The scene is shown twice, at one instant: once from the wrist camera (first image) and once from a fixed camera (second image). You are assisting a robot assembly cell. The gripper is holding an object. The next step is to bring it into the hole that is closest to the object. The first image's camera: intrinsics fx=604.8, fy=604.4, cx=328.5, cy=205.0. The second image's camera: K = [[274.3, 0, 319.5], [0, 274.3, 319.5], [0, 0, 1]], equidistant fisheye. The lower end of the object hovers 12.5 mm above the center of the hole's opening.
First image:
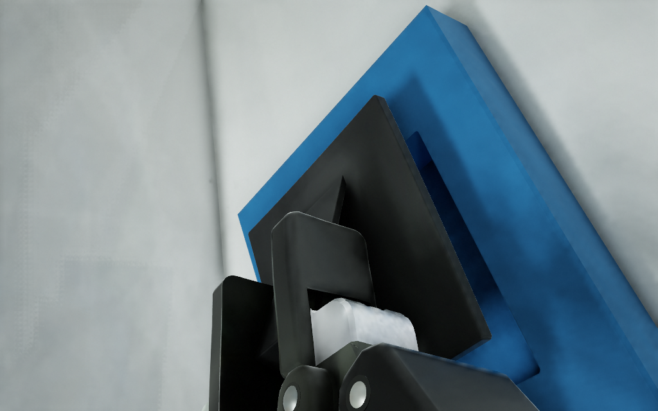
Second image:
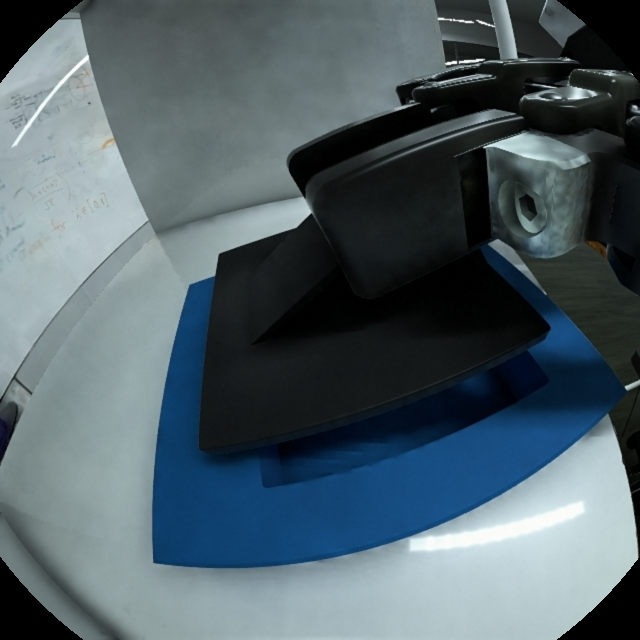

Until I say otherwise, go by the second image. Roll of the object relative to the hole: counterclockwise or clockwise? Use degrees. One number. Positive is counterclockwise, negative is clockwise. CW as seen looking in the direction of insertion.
0
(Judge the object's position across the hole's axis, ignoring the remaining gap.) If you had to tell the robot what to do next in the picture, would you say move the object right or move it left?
I'd say move it right.
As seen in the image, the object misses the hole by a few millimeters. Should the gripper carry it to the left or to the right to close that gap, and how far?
To the right, 7.2 mm
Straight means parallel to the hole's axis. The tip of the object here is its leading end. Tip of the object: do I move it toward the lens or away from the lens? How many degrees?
Toward the lens, 2°
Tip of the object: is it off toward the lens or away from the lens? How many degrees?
Away from the lens, 2°
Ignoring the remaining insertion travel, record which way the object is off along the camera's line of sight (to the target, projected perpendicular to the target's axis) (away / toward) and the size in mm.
Away, 1.9 mm
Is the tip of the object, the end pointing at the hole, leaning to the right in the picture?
Yes
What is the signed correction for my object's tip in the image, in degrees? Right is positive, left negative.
-2°
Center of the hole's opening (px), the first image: (383, 302)
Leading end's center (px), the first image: (350, 274)
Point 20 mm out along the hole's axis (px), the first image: (329, 303)
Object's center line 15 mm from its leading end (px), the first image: (305, 270)
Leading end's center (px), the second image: (344, 289)
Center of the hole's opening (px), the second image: (377, 327)
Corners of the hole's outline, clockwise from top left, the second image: (250, 290), (428, 243), (550, 381), (262, 488)
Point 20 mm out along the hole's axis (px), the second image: (373, 264)
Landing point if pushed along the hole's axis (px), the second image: (350, 325)
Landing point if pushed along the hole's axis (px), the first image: (383, 275)
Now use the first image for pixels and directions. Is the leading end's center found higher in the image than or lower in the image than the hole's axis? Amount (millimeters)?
7.4 mm higher
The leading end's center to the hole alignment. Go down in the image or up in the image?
Down
